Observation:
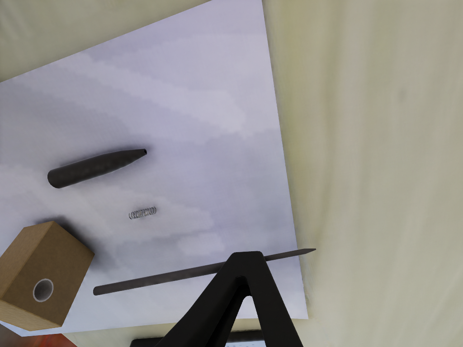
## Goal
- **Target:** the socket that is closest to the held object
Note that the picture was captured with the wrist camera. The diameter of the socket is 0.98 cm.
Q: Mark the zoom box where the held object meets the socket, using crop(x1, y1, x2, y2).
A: crop(0, 187, 160, 347)
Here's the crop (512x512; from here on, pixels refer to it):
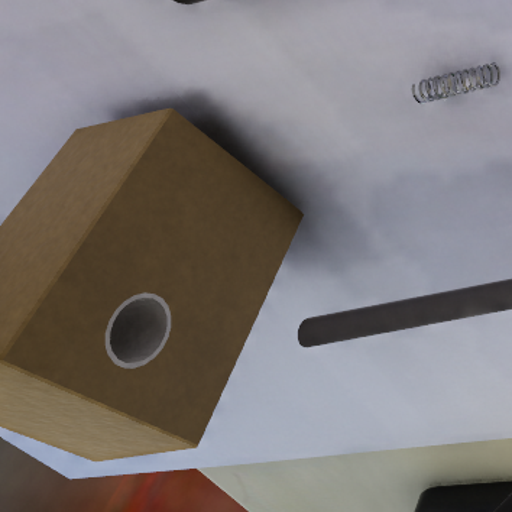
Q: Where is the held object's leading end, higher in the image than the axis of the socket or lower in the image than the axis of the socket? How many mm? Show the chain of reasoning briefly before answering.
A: Leading end at [307, 332], socket at [139, 329]
Gap along the axis ≈ 30.1 mm
Pushed straight in, it lands at [151, 358]
Its miss has a component of 31.2 px down in the image
Scale that way ≈ 6.66 px/mm
Offset = 31.2 / 6.66 = 4.7 mm
Answer: lower, 4.7 mm
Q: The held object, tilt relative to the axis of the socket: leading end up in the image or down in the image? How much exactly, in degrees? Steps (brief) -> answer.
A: Leading end at [307, 332]
30 mm back along its center line: [476, 300]
If it were straight, that would be at [476, 304]
The difference has a component of 4.4 px up in the image
At about 7.0 px/mm, that's 4.4 / 7.0 = 0.6 mm
Its rear end leans asin(0.6 / 30) = 1° that way, so its leading end points down in the image
Answer: down, 1°
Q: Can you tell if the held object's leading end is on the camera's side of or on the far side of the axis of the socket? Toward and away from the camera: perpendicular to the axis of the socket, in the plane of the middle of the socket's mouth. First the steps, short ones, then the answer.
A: Leading end at [307, 332], socket at [139, 329]
Gap along the axis ≈ 30.1 mm
Pushed straight in, it lands at [151, 358]
Its miss has a component of 15.3 px away from the camera
Scale that way ≈ 5.8 px/mm
Offset = 15.3 / 5.8 = 2.6 mm
Answer: far side
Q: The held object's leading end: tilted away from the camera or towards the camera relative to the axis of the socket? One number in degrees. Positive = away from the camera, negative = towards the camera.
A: 0
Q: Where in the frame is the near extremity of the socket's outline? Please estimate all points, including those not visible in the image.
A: [109, 334]
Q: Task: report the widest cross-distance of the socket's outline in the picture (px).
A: 70 px
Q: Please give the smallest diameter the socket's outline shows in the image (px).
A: 52 px
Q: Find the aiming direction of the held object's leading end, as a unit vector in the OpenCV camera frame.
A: [-0.96, 0.24, 0.14]
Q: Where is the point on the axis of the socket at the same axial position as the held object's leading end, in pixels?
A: [296, 302]
